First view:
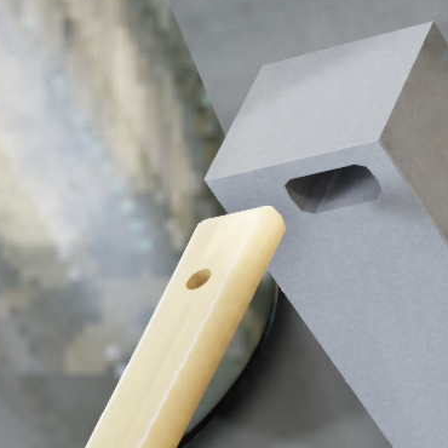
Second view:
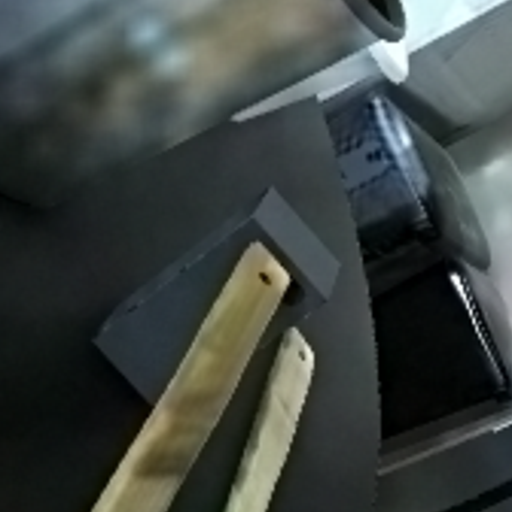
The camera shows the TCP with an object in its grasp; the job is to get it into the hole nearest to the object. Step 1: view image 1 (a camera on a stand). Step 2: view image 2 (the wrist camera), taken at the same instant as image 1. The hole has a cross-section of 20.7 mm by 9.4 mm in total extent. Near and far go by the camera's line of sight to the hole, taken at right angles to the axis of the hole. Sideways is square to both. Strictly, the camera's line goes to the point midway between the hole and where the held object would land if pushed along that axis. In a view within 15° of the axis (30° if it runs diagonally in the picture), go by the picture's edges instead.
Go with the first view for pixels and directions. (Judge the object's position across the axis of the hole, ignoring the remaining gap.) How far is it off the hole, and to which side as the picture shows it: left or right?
12.9 mm to the left
